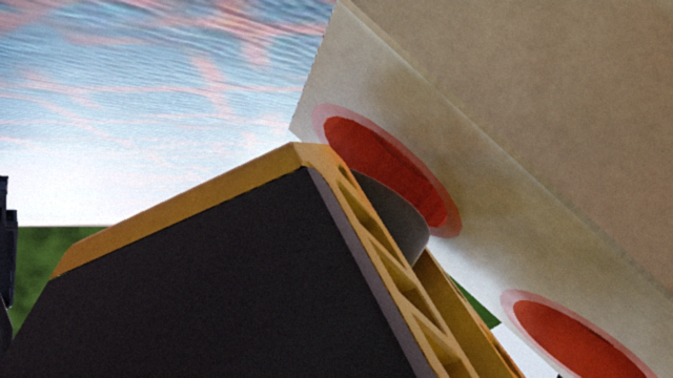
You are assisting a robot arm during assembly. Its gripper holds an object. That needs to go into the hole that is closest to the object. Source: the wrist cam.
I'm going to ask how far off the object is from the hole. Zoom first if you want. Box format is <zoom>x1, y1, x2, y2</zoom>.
<zoom>250, 70, 500, 320</zoom>
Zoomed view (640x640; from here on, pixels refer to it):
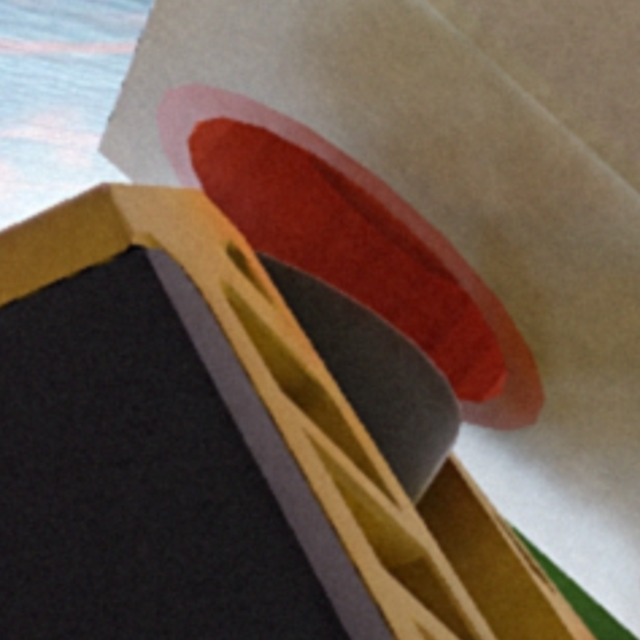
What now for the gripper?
Swing the object's back end 12 degrees left and 3 degrees farther from the camera, pivoting on its leading end. Move the object 0.8 mm left and 2.7 mm closer to the camera. Then push it straight in.
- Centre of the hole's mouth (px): (341, 265)
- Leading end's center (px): (295, 333)
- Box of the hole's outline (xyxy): [187, 118, 506, 401]
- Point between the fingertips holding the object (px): (228, 358)
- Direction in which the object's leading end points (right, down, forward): [0.47, -0.83, 0.31]
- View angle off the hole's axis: 72 degrees
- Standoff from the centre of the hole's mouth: 4.9 mm
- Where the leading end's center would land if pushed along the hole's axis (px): (341, 281)
